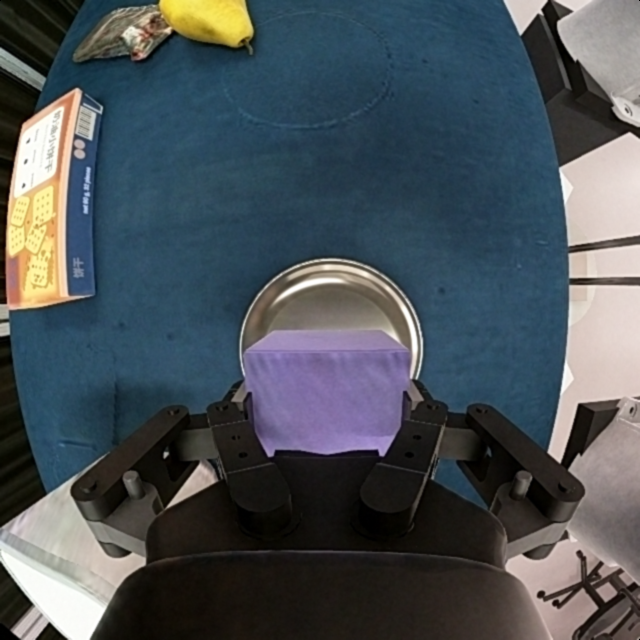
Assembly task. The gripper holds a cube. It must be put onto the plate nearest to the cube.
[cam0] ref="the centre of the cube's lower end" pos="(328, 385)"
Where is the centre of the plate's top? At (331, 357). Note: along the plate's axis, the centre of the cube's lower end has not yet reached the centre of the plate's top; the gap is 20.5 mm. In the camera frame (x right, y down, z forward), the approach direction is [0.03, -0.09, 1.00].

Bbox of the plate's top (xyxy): [255, 279, 407, 428]
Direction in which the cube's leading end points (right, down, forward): [0.02, -0.09, 1.00]
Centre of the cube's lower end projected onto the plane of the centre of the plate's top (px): (328, 377)
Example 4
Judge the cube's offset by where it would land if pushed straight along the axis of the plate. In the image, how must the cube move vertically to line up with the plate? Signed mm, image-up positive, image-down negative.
+14.4 mm
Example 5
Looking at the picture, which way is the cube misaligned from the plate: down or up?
Down
